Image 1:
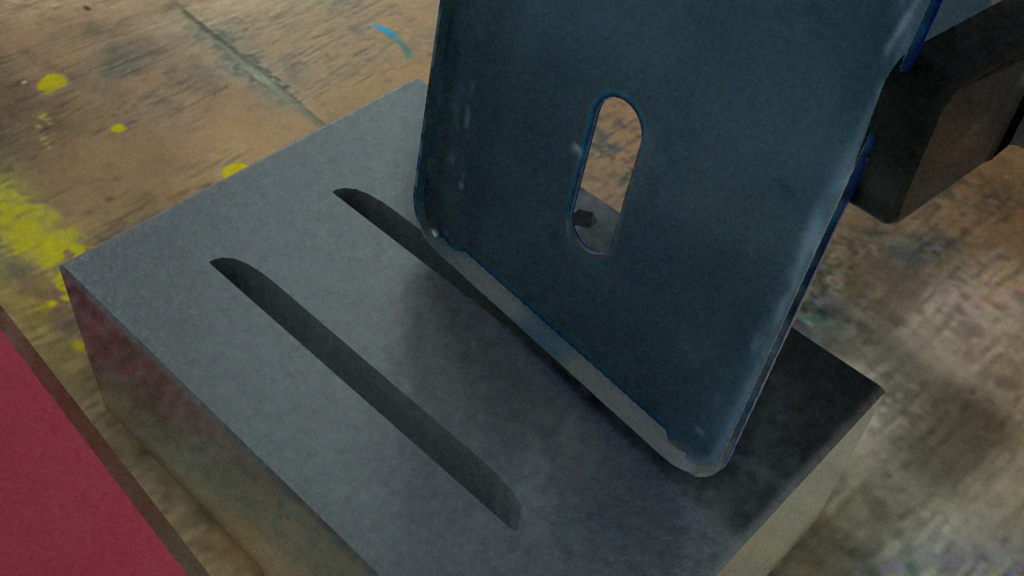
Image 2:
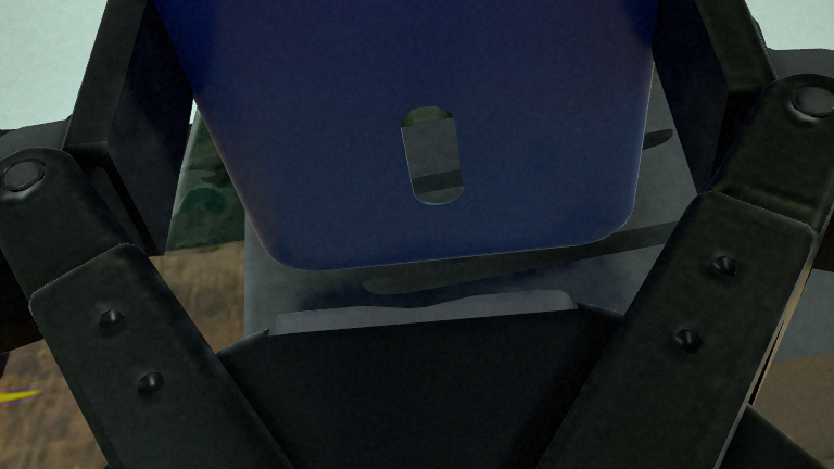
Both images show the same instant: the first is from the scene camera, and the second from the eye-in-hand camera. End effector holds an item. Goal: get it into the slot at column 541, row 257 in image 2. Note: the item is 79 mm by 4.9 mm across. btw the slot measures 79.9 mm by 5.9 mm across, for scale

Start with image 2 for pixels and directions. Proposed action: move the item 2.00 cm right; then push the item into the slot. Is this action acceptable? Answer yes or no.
No. Swing the item's top 8° away from the camera, pivoting on its leading end. Turn it 6° counterclockwise, as seen from its top. Then make that move, and push it straight in.

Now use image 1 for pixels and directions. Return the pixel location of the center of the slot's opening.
(480, 290)

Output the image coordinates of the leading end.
(551, 344)

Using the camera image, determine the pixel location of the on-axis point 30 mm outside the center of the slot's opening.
(490, 170)

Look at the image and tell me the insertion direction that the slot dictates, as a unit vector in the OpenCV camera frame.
[-0.08, 0.68, 0.73]

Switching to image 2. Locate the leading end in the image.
(448, 254)

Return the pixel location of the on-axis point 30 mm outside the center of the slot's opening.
(536, 155)

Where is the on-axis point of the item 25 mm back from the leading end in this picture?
(437, 183)

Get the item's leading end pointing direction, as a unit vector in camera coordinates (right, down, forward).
[0.12, 0.57, 0.81]

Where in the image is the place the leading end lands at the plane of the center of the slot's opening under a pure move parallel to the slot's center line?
(450, 265)

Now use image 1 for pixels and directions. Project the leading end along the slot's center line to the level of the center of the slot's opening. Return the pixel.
(549, 357)

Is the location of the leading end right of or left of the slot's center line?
Right
